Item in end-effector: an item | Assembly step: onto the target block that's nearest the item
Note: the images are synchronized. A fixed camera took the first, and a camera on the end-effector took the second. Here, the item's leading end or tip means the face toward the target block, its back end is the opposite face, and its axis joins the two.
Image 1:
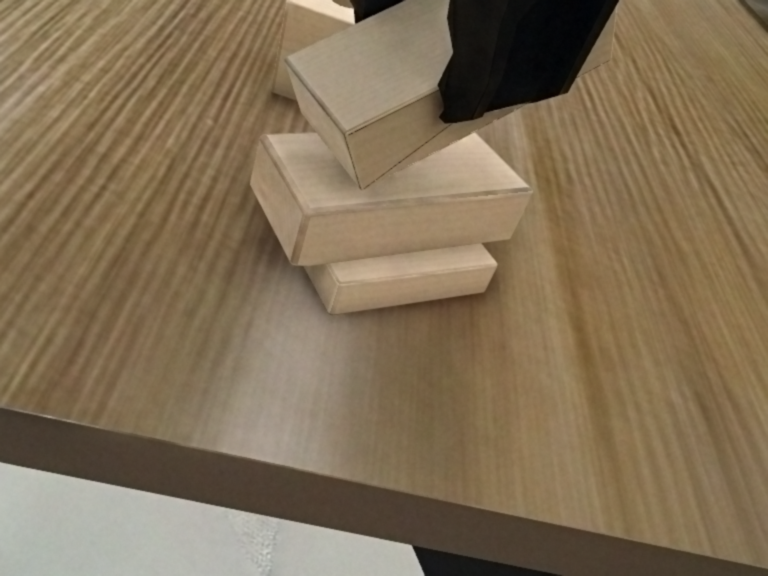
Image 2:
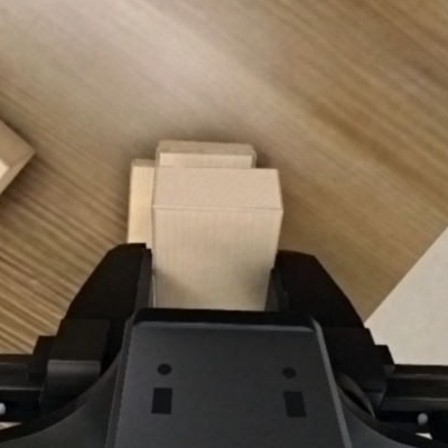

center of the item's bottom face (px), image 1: (453, 88)
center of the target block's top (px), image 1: (401, 162)
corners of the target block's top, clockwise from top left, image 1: (254, 131), (471, 123), (536, 190), (308, 213)
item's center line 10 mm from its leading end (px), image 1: (449, 50)
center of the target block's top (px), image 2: (201, 249)
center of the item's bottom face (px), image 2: (211, 254)
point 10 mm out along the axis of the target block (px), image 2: (201, 260)
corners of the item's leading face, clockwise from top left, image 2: (154, 164), (278, 166), (253, 322), (160, 320)
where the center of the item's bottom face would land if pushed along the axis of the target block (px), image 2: (209, 232)
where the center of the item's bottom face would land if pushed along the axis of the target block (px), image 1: (425, 166)
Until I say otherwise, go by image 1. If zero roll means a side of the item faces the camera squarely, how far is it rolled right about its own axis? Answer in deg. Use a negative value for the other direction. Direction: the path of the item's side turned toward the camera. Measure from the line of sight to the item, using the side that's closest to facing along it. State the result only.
28
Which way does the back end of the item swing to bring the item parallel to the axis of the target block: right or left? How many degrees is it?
20° right
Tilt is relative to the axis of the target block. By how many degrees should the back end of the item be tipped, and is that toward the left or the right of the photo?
20°, toward the right.
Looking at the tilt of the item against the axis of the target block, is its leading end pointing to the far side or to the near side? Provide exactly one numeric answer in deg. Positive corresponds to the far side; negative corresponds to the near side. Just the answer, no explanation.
19
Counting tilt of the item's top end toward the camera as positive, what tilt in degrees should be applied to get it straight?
-19°
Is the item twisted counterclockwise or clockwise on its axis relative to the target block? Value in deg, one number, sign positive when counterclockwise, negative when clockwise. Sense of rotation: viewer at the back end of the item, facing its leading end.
1
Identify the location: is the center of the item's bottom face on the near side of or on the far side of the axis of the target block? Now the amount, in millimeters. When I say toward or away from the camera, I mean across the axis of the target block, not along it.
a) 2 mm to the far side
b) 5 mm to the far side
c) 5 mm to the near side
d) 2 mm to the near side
a
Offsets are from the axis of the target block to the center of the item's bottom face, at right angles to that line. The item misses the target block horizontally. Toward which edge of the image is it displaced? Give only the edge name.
right
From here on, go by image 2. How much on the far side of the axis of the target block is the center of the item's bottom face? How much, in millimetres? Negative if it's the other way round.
-5
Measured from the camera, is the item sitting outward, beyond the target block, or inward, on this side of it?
Inward
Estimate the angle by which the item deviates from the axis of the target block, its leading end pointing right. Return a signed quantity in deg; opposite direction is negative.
1
